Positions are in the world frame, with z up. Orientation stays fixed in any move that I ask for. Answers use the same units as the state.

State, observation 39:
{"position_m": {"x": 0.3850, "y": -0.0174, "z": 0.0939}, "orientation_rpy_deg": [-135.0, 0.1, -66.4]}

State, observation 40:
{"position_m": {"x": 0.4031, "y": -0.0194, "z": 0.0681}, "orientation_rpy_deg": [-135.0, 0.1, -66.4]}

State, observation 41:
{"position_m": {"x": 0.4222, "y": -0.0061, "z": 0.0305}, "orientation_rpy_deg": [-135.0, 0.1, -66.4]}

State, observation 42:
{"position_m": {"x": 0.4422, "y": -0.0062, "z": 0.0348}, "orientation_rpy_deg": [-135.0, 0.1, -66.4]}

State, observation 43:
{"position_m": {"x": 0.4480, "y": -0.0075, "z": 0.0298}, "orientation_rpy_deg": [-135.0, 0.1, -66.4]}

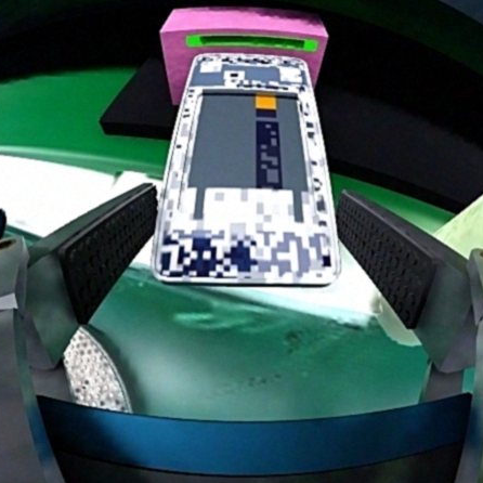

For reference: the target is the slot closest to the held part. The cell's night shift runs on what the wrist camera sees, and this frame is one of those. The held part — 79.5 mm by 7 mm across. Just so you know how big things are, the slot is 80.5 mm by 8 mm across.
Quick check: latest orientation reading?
[-135.0, 0.1, -66.4]
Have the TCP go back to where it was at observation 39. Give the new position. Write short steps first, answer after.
Now at {"x": 0.4480, "y": -0.0075, "z": 0.0298}
Move by {"x": -0.0630, "y": -0.0099, "z": 0.0641}
x: 0.4480 - 0.0630 = 0.3850
y: -0.0075 - 0.0099 = -0.0174
z: 0.0298 + 0.0641 = 0.0939
So: {"x": 0.3850, "y": -0.0174, "z": 0.0939}
